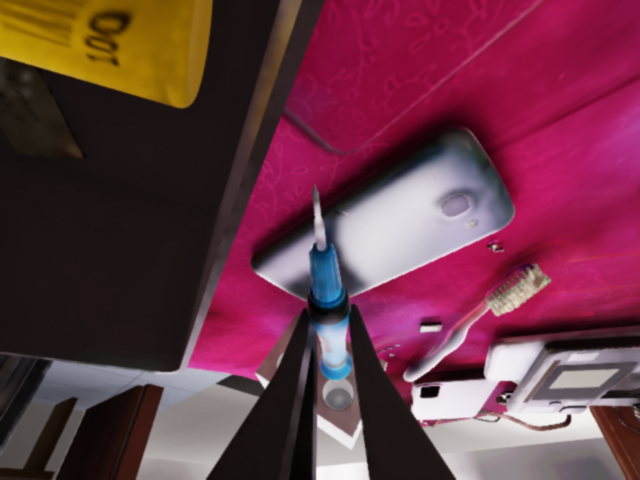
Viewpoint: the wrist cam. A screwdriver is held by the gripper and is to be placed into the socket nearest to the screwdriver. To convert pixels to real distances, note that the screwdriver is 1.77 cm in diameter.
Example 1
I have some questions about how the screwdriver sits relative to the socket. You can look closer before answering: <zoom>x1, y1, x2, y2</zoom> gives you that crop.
<zoom>240, 310, 410, 480</zoom>
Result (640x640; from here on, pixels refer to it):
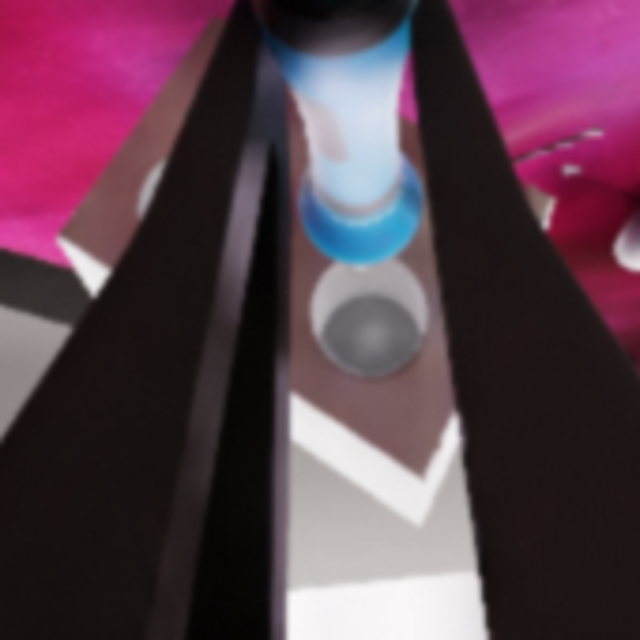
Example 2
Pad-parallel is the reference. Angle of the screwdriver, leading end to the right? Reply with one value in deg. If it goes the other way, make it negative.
-3
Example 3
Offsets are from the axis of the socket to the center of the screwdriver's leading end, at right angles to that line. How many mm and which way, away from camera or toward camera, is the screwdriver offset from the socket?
6 mm away from the camera.
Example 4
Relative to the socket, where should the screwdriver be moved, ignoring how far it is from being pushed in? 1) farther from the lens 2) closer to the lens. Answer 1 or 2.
2
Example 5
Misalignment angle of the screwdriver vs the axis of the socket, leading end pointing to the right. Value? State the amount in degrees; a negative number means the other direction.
1
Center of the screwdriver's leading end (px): (360, 202)
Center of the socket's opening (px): (369, 311)
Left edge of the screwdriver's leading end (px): (298, 205)
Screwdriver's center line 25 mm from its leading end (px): (352, 130)
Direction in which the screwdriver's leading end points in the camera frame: [0.08, 0.66, 0.75]
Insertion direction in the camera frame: [0.06, 0.67, 0.74]
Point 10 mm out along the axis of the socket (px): (367, 292)
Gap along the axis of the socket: 32 mm
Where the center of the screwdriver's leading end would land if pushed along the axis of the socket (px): (365, 274)
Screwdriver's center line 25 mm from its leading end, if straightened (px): (356, 128)
